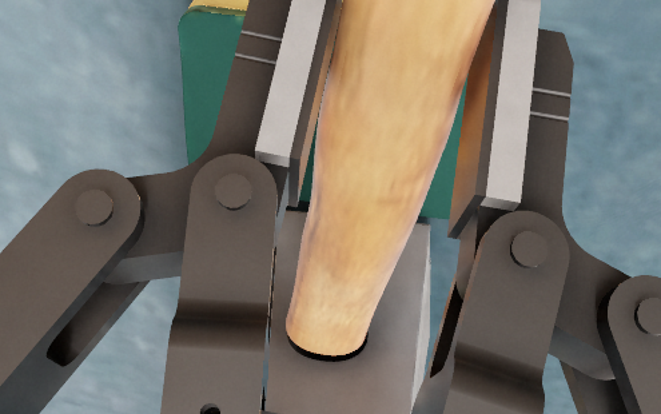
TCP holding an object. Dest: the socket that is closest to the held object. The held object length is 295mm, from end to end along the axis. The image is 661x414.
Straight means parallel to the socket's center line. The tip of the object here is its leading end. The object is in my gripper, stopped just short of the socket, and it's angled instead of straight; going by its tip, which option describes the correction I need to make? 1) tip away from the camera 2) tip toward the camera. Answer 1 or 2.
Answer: 2

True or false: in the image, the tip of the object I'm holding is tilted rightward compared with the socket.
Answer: False

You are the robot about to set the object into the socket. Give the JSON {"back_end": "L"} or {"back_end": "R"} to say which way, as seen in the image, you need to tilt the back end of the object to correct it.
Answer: {"back_end": "L"}

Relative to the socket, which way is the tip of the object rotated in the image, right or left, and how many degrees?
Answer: Left, 8 degrees
